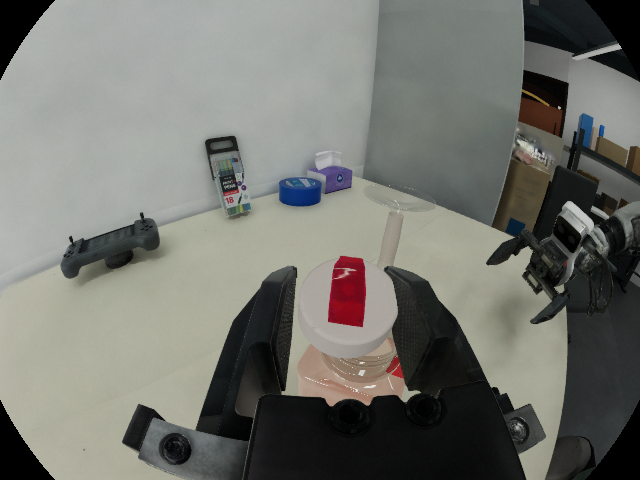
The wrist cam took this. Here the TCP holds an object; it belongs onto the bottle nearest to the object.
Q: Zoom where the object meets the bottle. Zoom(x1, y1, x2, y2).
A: zoom(220, 170, 450, 400)
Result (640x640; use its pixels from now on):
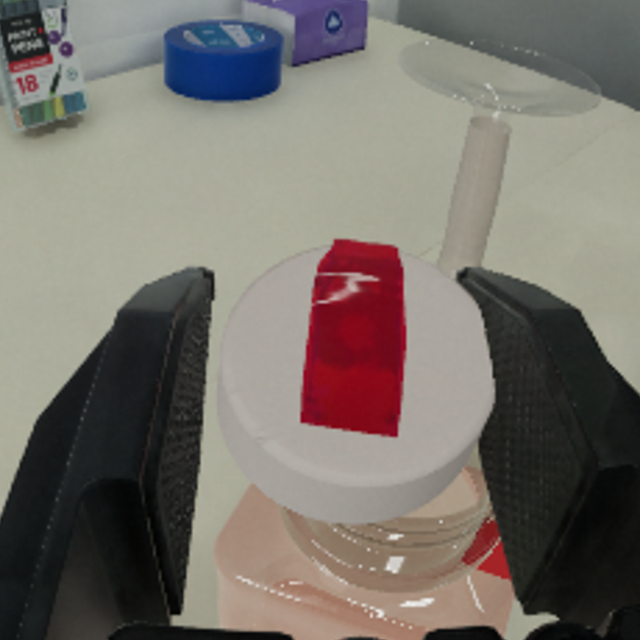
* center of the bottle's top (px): (411, 433)
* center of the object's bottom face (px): (351, 397)
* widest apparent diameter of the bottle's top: 220 px
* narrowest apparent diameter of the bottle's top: 161 px
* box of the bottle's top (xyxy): [300, 357, 517, 524]
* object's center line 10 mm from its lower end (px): (359, 365)
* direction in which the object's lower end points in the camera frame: [-0.02, 0.68, 0.73]
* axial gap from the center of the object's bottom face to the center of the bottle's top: 7.7 mm
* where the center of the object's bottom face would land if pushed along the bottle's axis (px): (345, 429)
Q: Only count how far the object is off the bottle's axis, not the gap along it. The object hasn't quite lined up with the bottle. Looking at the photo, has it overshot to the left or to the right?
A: It has overshot to the left.
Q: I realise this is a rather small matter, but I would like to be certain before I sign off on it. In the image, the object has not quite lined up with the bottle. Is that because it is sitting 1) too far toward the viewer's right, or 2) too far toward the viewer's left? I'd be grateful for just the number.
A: 2
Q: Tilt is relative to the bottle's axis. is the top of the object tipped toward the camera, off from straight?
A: yes
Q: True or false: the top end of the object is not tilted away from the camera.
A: True
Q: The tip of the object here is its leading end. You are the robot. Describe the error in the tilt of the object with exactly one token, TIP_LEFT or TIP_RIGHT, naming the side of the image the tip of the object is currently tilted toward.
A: TIP_LEFT
